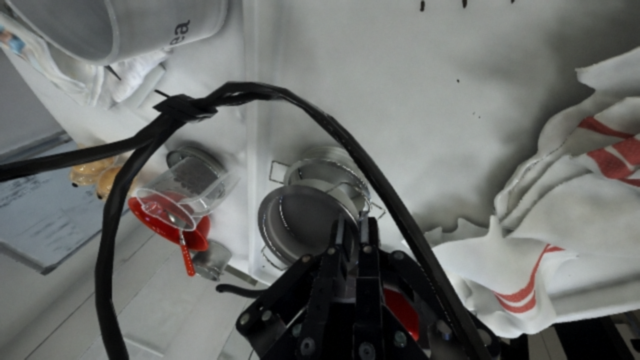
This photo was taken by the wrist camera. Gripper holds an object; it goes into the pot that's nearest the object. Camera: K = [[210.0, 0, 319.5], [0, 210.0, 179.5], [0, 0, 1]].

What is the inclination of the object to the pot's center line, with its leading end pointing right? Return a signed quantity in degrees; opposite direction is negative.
6

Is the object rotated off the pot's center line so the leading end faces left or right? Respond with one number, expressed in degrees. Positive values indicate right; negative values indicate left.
6

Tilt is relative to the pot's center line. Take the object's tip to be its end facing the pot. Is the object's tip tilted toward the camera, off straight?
No.
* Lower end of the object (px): [317, 216]
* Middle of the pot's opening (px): [324, 195]
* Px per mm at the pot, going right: 0.9
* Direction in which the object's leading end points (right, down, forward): [0.32, -0.41, 0.86]
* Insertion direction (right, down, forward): [0.30, -0.66, 0.69]
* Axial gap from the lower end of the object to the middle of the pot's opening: 29 mm
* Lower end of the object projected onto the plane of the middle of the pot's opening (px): [325, 196]
